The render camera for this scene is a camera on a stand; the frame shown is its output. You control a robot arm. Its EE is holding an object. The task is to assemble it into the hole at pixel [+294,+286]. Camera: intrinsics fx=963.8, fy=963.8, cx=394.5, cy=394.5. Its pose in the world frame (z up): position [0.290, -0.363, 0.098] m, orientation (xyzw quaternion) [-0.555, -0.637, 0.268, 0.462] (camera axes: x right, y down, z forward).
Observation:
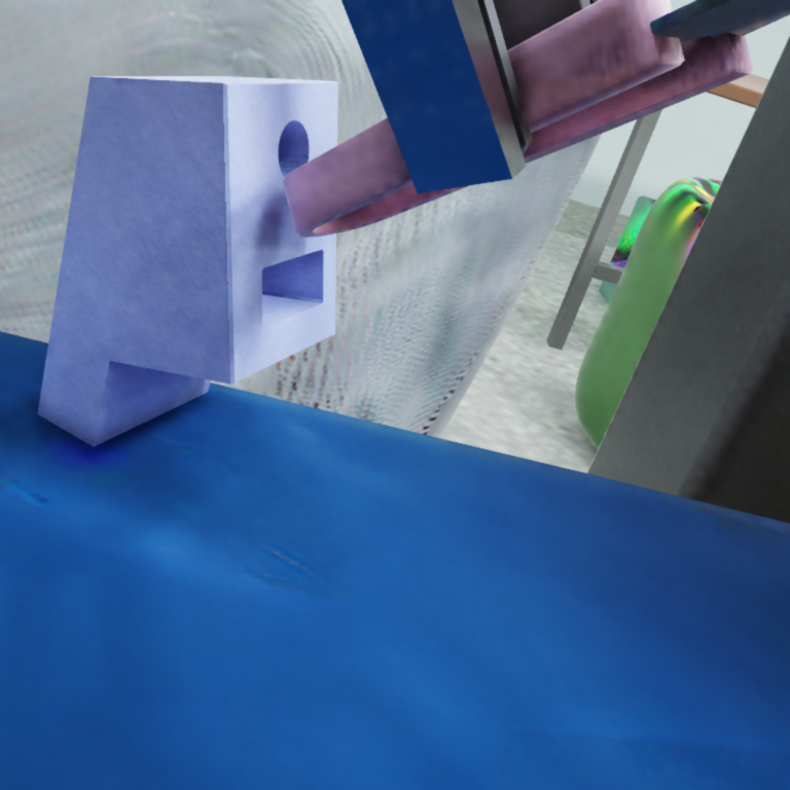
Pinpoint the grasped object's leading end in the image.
(307, 211)
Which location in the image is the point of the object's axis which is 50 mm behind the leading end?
(529, 108)
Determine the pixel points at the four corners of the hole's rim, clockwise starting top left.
(261, 268), (323, 248), (323, 302), (262, 328)
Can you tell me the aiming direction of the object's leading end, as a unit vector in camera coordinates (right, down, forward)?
[-0.70, 0.16, 0.70]
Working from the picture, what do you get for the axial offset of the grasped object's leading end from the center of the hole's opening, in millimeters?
3.7 mm
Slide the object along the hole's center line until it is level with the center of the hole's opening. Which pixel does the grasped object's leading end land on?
(289, 209)
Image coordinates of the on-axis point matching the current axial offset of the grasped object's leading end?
(311, 289)
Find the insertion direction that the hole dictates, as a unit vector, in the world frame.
[-0.46, -0.84, -0.29]
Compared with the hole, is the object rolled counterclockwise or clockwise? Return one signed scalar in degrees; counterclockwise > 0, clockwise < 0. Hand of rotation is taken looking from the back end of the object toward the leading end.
-5
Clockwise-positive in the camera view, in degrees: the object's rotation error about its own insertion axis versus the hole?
5°
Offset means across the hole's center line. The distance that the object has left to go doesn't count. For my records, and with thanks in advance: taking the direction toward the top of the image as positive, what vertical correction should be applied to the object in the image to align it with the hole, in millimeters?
-13.9 mm
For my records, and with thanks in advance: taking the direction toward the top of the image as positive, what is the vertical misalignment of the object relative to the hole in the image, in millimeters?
+13.9 mm
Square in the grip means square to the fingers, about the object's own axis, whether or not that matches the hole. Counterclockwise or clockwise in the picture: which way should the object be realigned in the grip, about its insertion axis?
counterclockwise
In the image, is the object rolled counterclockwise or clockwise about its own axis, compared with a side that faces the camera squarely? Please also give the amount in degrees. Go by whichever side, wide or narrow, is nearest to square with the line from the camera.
Clockwise, 14 deg
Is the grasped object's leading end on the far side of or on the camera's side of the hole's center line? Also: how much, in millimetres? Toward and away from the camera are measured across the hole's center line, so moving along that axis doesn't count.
Camera's side, 4.7 mm
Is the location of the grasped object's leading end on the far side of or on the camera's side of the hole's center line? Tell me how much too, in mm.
Camera's side, 4.7 mm
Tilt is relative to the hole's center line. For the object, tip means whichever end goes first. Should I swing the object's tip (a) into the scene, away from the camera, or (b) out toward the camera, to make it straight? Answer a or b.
b
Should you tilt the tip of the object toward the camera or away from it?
toward
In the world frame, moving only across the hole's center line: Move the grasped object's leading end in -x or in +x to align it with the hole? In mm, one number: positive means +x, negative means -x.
0.7
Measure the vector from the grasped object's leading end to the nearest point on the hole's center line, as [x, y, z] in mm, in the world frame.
[0.7, 4.4, -14.0]
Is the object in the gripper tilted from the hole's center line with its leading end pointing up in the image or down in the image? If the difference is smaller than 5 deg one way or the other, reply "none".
Down
